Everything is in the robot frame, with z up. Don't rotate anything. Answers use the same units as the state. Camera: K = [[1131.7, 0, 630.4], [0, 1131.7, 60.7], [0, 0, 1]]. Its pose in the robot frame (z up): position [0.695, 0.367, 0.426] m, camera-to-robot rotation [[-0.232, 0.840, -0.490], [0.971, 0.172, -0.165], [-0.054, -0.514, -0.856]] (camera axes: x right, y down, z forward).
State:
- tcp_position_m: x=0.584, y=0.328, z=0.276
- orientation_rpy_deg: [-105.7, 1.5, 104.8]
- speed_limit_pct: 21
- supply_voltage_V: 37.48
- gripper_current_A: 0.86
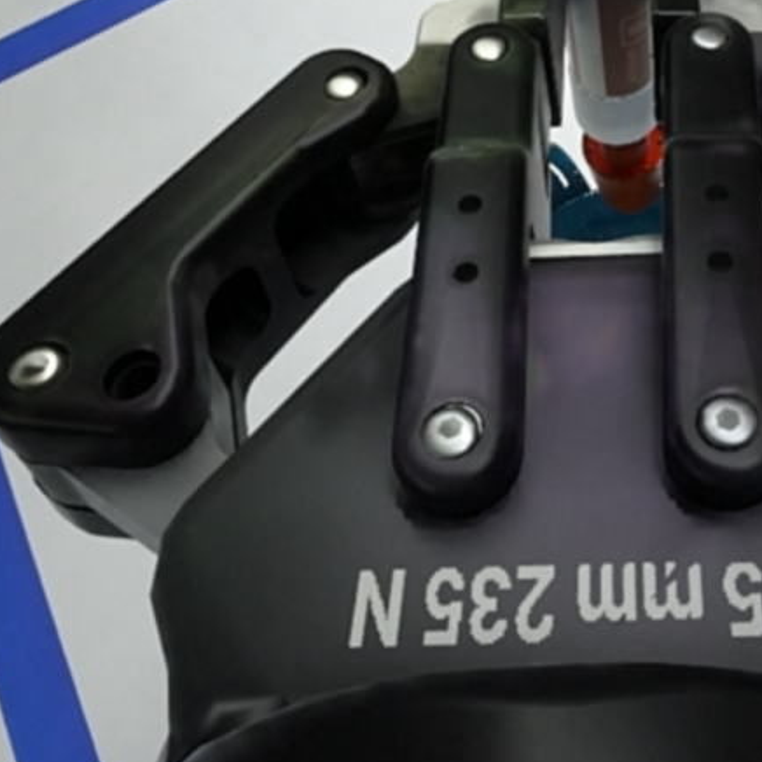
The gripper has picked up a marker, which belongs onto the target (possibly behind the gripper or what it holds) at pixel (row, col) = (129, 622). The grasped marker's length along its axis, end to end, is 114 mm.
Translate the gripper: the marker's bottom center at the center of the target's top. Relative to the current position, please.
x=0.000, y=0.000, z=-0.010
